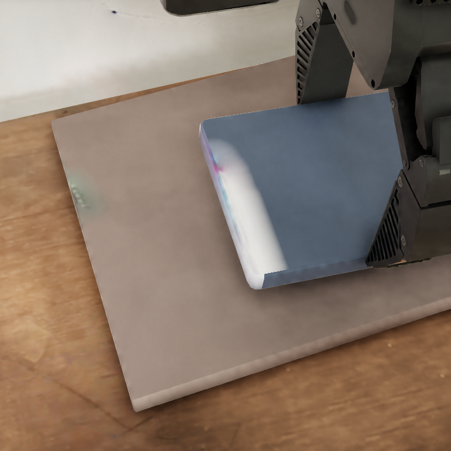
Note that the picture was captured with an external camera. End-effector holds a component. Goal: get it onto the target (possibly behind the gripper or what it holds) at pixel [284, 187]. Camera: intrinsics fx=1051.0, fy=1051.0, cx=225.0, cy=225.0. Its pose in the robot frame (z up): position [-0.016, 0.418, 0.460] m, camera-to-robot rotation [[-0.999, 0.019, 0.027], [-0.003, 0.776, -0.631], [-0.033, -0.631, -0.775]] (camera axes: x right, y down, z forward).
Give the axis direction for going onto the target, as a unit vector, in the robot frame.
[0.00, 0.00, -1.00]

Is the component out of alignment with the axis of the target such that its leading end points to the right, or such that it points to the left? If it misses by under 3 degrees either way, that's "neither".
left

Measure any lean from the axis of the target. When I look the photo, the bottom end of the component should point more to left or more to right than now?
right

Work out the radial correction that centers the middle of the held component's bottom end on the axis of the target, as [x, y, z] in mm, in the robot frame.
[37.0, -13.6, 0.0]

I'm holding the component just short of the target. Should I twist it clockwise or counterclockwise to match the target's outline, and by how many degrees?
Counterclockwise, 3 degrees.

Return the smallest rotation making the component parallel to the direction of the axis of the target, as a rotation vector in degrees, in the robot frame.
[4, 7, 0]

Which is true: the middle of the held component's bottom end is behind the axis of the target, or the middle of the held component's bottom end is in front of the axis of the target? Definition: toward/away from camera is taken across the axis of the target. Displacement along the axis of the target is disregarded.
in front

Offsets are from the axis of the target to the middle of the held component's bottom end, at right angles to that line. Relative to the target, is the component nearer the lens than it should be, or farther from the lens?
Nearer

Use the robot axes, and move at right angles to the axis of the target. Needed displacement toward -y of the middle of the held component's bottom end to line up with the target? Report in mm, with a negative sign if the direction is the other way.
13.6

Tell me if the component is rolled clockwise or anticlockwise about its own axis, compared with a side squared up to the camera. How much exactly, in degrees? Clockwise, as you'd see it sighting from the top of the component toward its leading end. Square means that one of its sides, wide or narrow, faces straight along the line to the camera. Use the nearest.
34 degrees anticlockwise

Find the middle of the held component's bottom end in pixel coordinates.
(353, 186)

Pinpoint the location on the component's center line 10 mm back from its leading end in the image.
(357, 175)

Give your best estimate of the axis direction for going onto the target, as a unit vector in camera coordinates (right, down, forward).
[0.03, 0.63, 0.78]

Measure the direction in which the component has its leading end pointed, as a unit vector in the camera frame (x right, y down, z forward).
[-0.10, 0.57, 0.82]

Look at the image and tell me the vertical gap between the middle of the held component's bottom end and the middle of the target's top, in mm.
15.3

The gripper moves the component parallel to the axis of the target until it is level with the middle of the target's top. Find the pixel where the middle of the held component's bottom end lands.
(352, 204)
